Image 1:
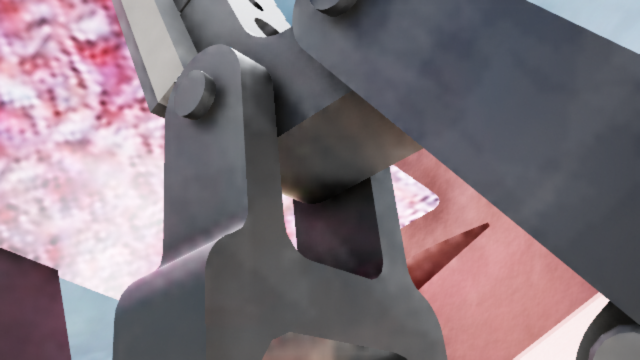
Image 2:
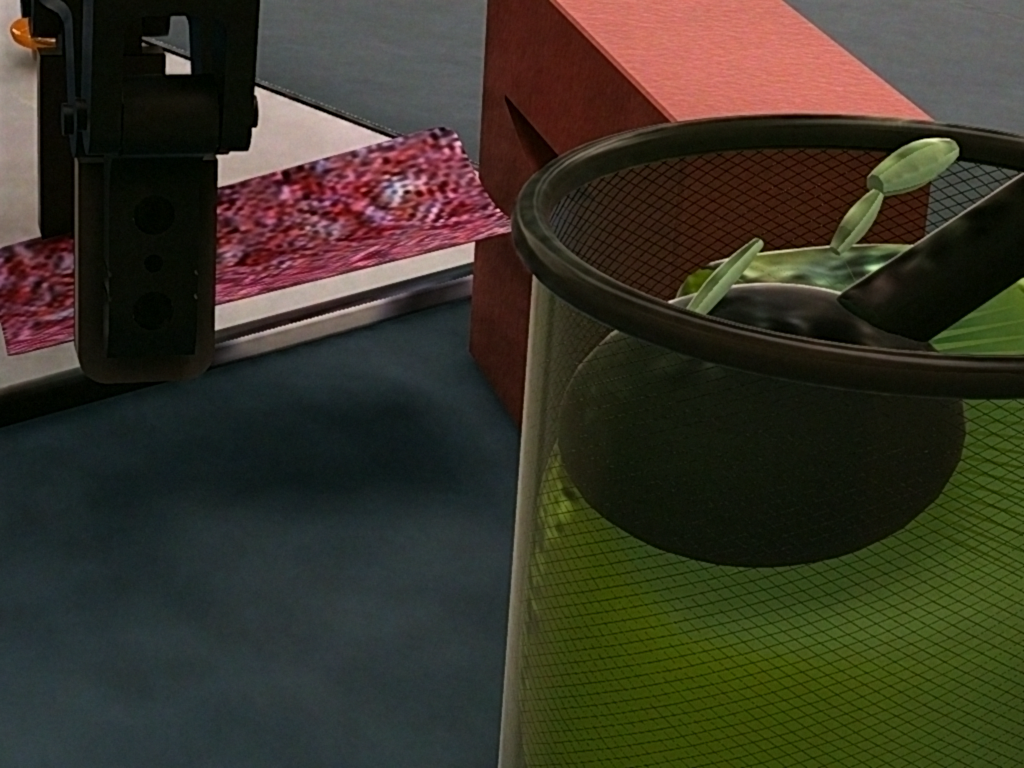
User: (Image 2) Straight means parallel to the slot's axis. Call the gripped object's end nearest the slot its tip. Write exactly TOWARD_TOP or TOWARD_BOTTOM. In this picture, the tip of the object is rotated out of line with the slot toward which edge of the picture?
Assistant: TOWARD_TOP

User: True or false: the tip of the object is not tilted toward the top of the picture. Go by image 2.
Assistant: False

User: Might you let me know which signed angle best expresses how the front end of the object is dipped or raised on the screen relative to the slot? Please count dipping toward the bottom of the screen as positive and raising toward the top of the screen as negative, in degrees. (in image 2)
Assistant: -12°

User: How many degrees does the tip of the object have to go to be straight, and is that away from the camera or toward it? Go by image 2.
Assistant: 5°, away from the camera

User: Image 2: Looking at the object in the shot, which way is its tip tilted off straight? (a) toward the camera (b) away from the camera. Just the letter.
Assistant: a

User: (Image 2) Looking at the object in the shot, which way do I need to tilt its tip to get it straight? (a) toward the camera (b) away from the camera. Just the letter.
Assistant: b

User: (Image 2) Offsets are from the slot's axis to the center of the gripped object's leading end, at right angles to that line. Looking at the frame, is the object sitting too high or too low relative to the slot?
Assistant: Too low

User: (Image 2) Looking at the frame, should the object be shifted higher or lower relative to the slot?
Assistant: Higher

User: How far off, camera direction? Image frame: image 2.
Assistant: 1.0 mm too far from the camera.
